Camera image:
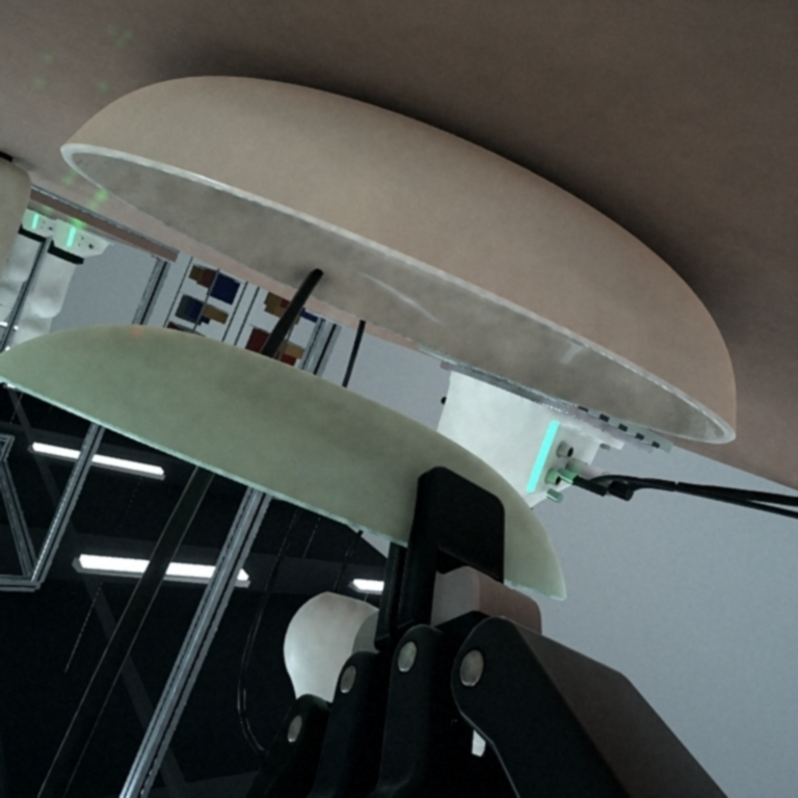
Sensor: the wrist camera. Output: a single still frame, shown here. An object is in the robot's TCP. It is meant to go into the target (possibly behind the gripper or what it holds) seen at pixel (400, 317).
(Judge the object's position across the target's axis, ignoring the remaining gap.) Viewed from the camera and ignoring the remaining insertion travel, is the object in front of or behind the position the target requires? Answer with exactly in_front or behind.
behind

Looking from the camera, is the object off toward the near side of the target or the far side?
Far side

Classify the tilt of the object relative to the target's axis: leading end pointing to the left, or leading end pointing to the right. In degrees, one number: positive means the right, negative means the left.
0

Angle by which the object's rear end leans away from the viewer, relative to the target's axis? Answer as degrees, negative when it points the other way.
-12

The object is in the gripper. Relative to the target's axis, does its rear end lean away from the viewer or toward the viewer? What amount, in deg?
Toward, 12°

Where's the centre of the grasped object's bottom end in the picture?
(325, 407)

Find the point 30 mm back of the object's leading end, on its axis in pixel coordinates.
(292, 483)

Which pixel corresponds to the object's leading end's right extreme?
(489, 475)

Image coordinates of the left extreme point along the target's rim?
(106, 191)

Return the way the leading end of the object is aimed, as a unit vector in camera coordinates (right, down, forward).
[0.37, -0.91, 0.17]

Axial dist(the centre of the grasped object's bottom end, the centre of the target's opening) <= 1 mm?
No

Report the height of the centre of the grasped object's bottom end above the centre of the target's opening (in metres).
0.038 m

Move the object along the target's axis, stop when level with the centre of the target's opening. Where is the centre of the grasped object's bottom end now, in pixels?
(365, 309)
